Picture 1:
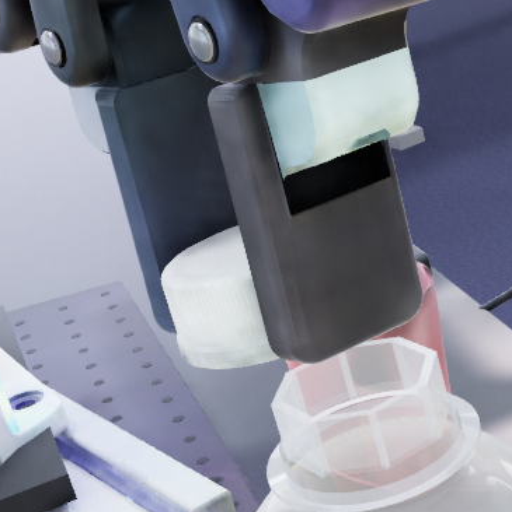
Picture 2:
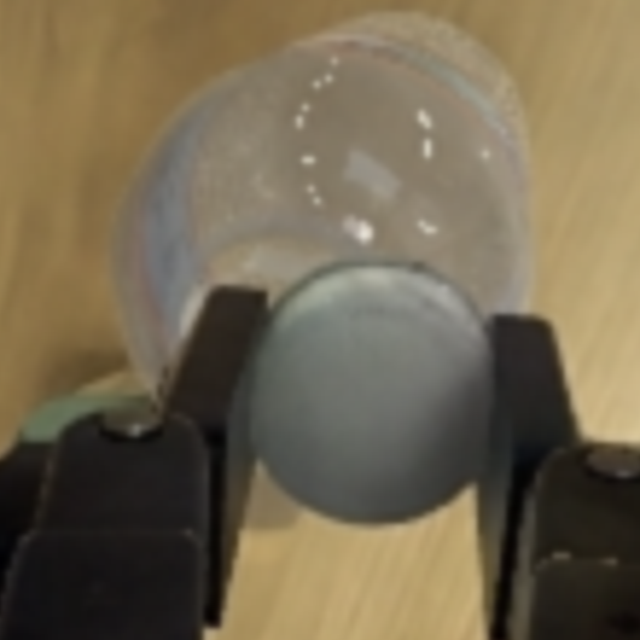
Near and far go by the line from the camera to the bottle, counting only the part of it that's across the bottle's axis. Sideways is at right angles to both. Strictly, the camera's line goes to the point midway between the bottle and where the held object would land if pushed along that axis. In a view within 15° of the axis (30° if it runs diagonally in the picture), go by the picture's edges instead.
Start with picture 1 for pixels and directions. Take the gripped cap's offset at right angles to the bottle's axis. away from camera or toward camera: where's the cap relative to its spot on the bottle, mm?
away from camera, 10.8 mm
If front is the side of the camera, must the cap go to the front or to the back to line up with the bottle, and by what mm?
To the front, 10.8 mm.
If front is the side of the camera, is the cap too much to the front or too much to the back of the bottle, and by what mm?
Too much to the back, 10.8 mm.
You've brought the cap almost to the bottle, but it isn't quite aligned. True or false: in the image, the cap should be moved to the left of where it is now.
False
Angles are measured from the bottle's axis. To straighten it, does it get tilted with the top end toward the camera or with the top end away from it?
Top toward
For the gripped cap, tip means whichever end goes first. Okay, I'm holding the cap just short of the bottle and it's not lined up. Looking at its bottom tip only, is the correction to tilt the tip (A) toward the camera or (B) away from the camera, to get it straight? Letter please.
B
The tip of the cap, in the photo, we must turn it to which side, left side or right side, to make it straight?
left
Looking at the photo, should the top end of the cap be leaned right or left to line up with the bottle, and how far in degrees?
Right, 2°
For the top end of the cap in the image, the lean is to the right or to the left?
left
